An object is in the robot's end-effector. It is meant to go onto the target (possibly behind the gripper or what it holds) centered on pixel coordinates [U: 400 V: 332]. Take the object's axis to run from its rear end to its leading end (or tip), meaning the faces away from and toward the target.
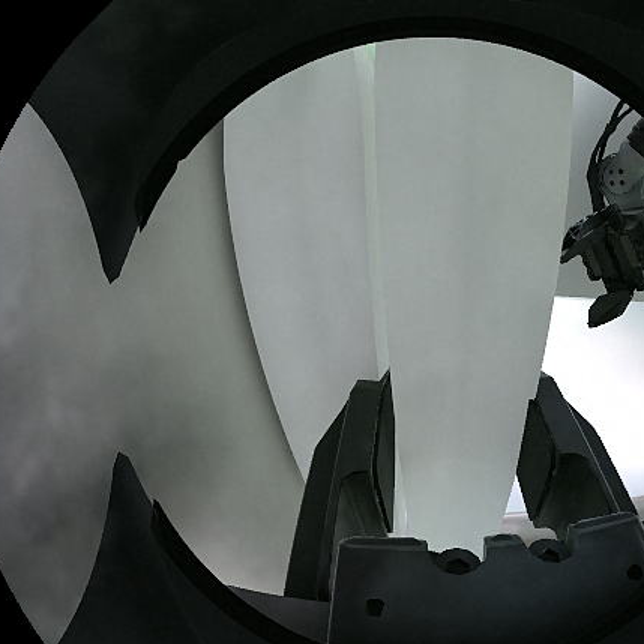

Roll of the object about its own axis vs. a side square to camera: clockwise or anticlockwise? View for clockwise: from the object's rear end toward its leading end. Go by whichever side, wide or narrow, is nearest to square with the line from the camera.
anticlockwise
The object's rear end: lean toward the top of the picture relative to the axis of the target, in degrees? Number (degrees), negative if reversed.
1
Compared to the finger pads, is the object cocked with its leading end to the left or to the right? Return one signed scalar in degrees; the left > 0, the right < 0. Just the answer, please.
90
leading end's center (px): (404, 316)
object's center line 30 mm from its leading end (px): (477, 315)
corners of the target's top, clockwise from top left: (365, 84), (405, 140), (411, 396), (405, 559)
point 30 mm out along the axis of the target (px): (464, 332)
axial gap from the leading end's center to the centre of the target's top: 3.2 mm
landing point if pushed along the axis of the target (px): (396, 316)
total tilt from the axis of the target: 1°
